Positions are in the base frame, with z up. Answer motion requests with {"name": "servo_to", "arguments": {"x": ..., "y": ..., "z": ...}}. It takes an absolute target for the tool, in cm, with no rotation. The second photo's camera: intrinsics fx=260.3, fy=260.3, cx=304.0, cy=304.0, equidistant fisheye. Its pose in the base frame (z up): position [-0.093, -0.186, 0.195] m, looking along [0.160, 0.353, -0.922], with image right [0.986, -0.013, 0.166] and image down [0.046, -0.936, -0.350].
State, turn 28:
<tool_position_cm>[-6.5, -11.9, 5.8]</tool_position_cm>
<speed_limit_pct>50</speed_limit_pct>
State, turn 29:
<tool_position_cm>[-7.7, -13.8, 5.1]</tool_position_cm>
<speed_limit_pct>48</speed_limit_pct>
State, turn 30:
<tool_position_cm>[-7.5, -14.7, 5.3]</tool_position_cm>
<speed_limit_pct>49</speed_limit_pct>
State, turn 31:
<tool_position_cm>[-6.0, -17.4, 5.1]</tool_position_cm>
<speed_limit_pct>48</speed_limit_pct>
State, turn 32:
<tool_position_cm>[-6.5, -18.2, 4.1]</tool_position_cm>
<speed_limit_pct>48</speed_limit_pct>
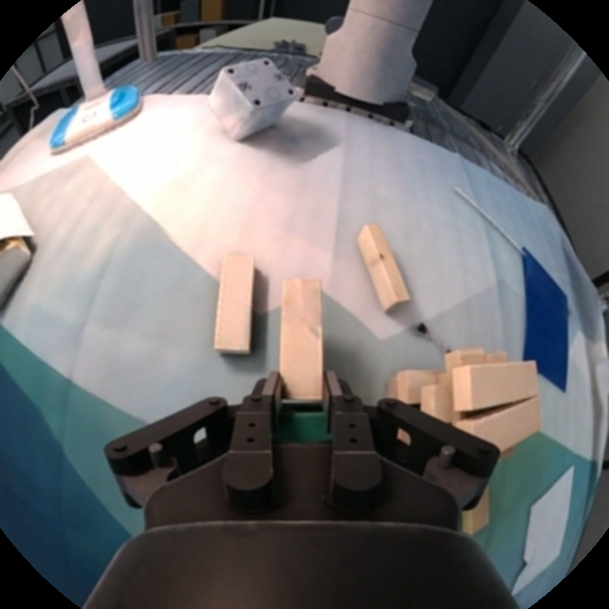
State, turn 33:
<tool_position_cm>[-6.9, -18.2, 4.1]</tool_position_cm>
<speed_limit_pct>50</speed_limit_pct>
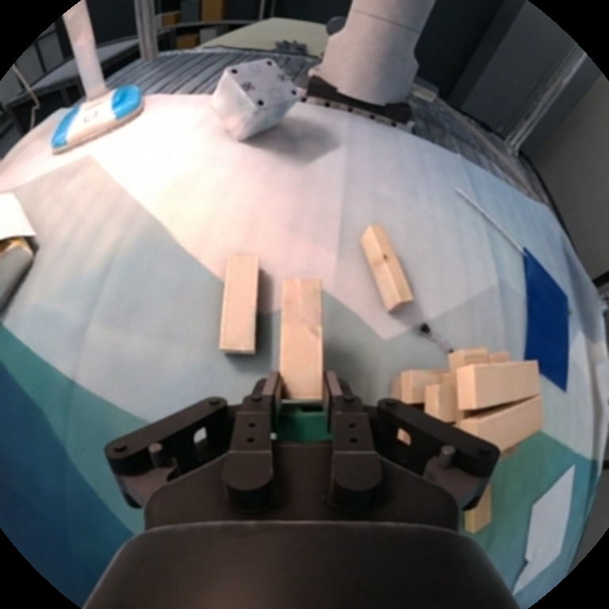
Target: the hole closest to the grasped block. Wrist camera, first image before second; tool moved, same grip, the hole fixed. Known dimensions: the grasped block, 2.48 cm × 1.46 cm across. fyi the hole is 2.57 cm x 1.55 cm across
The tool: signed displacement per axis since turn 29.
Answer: [0.8, -4.4, -1.0]

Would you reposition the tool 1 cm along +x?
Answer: {"name": "servo_to", "arguments": {"x": -5.9, "y": -18.2, "z": 4.1}}

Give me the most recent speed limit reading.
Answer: 50%
